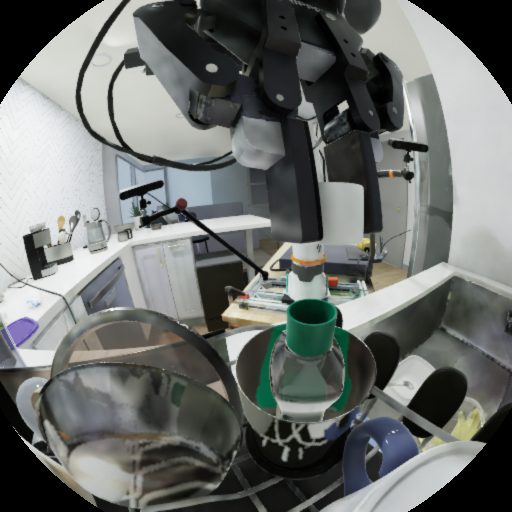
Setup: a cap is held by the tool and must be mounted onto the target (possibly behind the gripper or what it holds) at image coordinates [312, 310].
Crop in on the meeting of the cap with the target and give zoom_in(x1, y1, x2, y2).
zoom_in(220, 130, 440, 350)
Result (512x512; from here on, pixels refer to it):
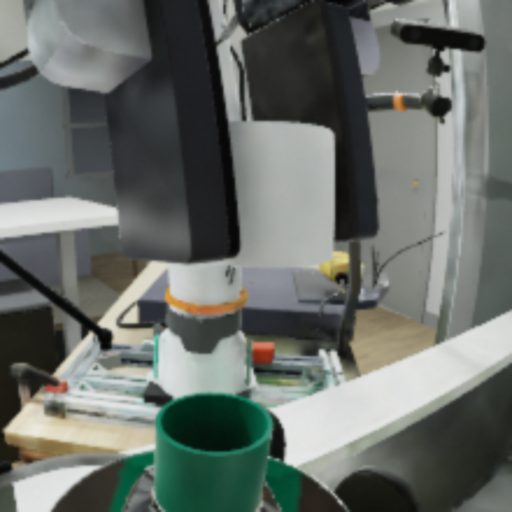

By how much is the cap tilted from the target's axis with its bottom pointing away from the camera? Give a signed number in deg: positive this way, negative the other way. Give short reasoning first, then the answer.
If it were straight, the cap would be seen about 78° from end-on
It's seen about 80° from end-on
Its tail end leans 80 - 78 = 2° away from the camera, so its bottom points towards the camera
Final answer: -2

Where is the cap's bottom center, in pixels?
x=254, y=252

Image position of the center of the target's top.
x=214, y=420

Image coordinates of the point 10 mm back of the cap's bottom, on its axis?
x=255, y=184

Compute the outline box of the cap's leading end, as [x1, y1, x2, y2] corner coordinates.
[176, 241, 332, 268]

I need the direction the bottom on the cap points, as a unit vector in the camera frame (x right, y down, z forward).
[0.04, 0.97, 0.25]

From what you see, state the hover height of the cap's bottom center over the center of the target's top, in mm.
28.8

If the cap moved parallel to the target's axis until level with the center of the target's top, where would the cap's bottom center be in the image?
x=244, y=422

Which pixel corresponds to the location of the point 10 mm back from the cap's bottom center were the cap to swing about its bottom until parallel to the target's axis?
x=254, y=184
